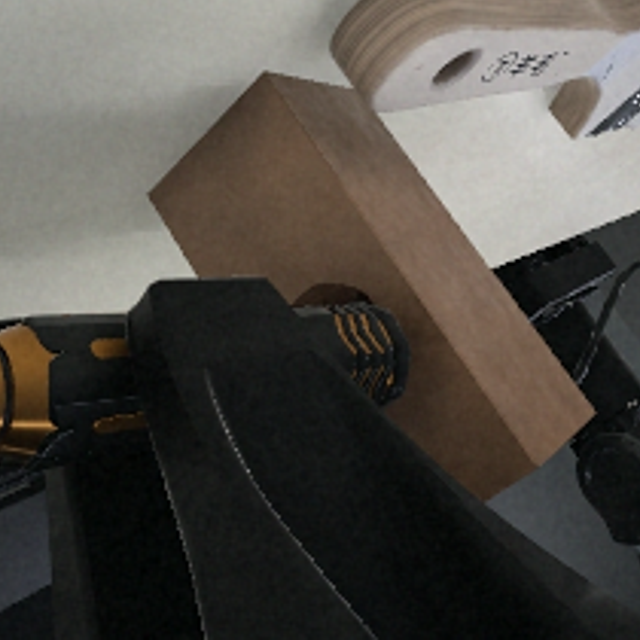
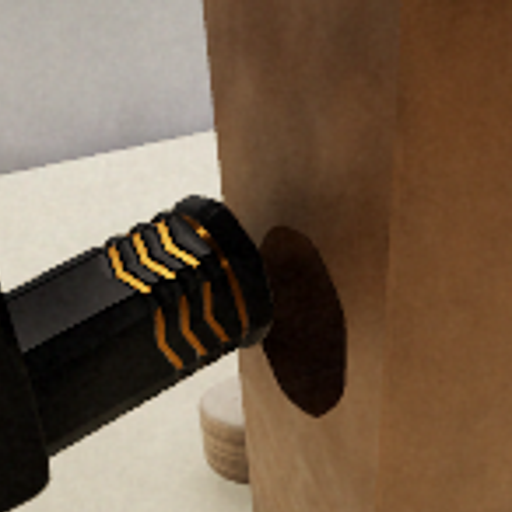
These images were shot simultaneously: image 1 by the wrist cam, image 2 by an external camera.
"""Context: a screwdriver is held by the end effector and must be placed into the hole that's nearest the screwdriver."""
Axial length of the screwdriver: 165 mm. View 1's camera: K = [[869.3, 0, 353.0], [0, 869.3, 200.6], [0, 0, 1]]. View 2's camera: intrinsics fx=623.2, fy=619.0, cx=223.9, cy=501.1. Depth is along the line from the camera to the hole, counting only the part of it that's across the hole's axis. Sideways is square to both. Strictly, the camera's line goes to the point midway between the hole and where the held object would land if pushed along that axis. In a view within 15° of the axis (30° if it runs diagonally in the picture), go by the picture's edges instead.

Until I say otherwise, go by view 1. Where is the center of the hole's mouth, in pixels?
(334,346)
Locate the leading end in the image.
(370,357)
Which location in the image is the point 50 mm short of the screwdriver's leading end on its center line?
(126,381)
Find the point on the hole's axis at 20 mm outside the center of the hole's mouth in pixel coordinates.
(274,365)
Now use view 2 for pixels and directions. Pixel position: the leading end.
(232,268)
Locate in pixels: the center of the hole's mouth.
(295,326)
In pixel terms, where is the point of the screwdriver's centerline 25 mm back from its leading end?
(59,363)
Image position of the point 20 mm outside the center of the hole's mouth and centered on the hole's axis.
(145,368)
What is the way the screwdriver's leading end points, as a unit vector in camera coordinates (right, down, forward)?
[0.81, -0.54, 0.23]
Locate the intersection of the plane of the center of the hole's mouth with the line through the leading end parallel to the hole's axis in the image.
(264,260)
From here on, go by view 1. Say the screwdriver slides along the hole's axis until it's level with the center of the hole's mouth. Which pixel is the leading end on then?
(382,353)
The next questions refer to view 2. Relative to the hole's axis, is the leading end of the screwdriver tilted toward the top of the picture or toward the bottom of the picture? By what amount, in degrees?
Up, 13°
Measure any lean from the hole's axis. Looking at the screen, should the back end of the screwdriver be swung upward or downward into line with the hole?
upward
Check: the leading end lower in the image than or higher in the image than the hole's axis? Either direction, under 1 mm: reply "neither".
Higher
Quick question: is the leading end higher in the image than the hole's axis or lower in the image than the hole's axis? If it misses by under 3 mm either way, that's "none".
Higher
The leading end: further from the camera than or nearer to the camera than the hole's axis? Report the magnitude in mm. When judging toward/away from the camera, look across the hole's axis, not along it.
Further, 5 mm
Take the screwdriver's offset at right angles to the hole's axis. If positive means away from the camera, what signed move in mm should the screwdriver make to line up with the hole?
-5 mm
